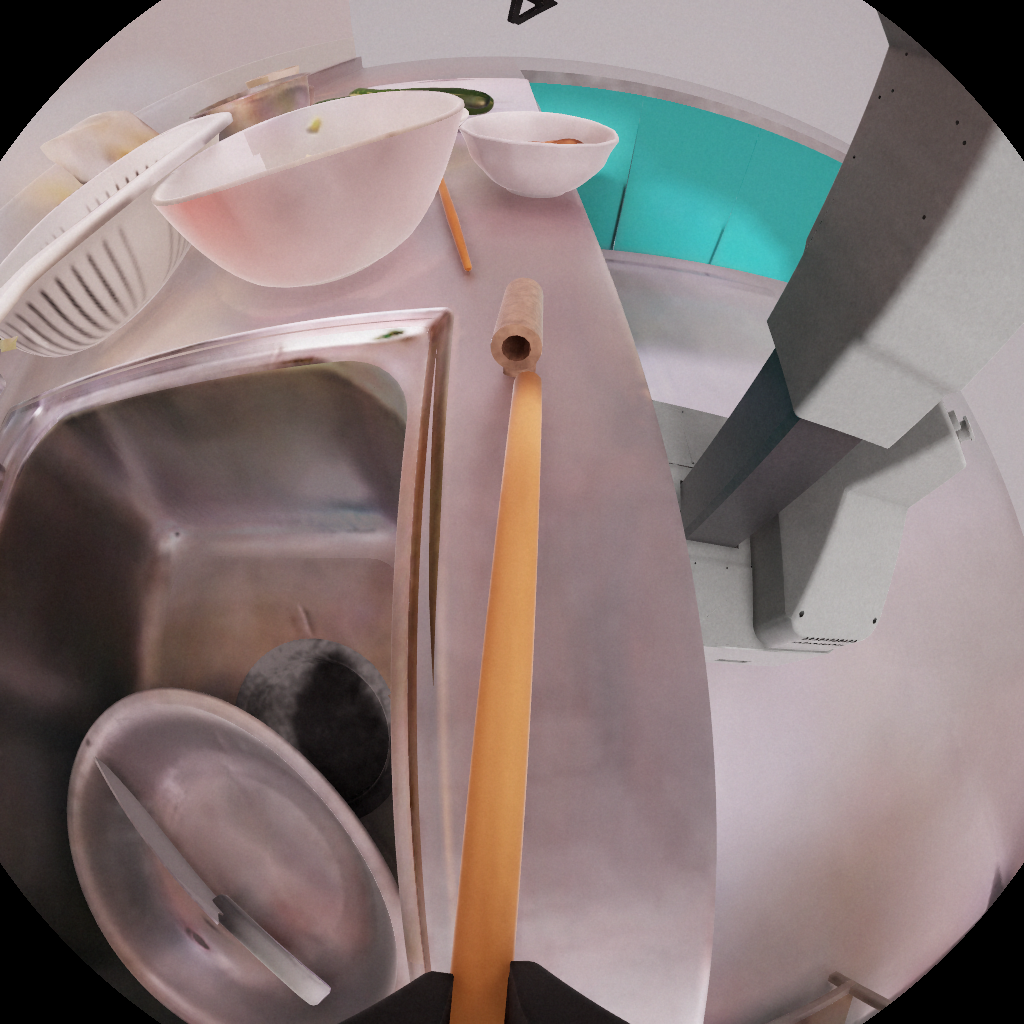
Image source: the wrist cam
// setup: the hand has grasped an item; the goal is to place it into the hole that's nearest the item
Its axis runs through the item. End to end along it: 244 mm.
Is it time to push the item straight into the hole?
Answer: Not yet. Shift the item 4 mm left and 4 mm toward the camera. Then slide it straight in.
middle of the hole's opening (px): (516, 348)
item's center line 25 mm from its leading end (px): (523, 441)
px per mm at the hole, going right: 3.7
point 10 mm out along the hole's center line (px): (513, 365)
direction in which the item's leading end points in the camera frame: [0.07, -0.74, 0.67]
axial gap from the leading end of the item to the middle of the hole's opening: 10 mm
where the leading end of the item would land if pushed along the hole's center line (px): (529, 363)
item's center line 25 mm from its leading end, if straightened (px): (523, 440)
